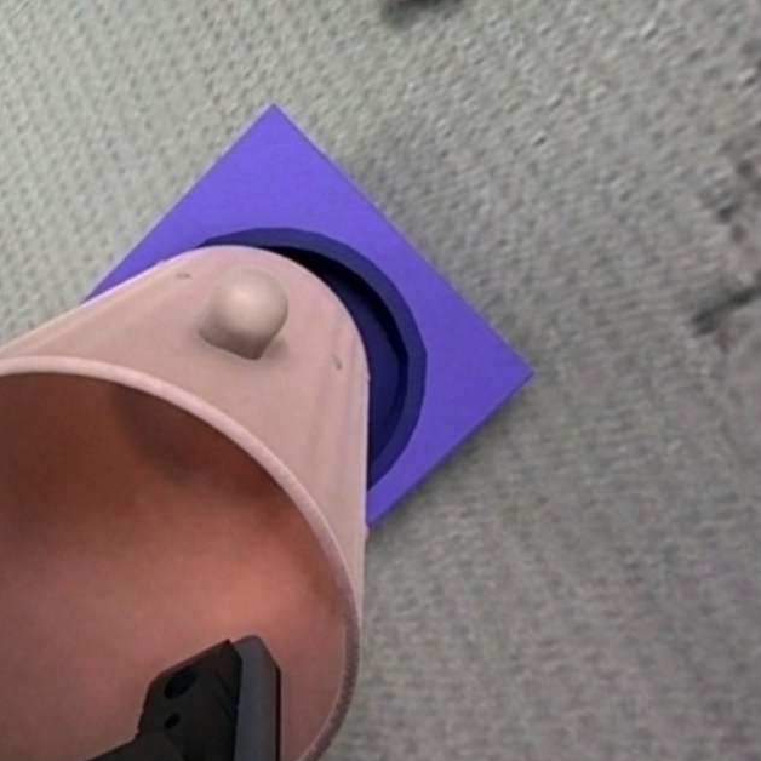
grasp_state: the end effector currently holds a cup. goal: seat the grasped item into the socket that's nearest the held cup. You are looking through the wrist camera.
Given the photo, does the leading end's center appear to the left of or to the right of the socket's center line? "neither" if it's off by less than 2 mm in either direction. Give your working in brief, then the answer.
Leading end at (236, 373), socket at (274, 378)
Gap along the axis ≈ 8.3 mm
Pushed straight in, it lands at (237, 366)
Its miss has a component of 37.7 px left
Scale that way ≈ 3.36 px/mm
Offset = 37.7 / 3.36 = 11.2 mm
=> Left
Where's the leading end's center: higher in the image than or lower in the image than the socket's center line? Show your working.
Leading end at (236, 373), socket at (274, 378)
Gap along the axis ≈ 8.3 mm
Pushed straight in, it lands at (237, 366)
Its miss has a component of 12.3 px toward the top of the picture
Scale that way ≈ 3.27 px/mm
Offset = 12.3 / 3.27 = 3.8 mm
=> Higher
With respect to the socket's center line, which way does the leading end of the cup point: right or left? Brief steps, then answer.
Leading end at (236, 373)
50 mm back along its center line: (182, 459)
If it were straight, that would be at (226, 434)
The difference has a component of 44.6 px left
At about 4.76 px/mm, that's 44.6 / 4.76 = 9.4 mm
Its tail end leans asin(9.4 / 50) = 11° that way, so its leading end points right
=> Right
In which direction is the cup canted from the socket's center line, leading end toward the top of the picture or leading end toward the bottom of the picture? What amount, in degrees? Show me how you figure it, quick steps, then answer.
Leading end at (236, 373)
50 mm back along its center line: (182, 459)
If it were straight, that would be at (226, 434)
The difference has a component of 27.1 px toward the bottom of the picture
At about 4.55 px/mm, that's 27.1 / 4.55 = 6.0 mm
Its tail end leans asin(6.0 / 50) = 7° that way, so its leading end points toward the top of the picture
=> 7° up
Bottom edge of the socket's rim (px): (274, 506)
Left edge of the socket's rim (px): (139, 379)
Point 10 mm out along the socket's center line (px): (275, 388)
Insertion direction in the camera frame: [-0.01, -0.15, 0.99]
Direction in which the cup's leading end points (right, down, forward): [0.18, -0.27, 0.95]
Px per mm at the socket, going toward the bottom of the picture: 3.3
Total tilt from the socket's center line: 13°
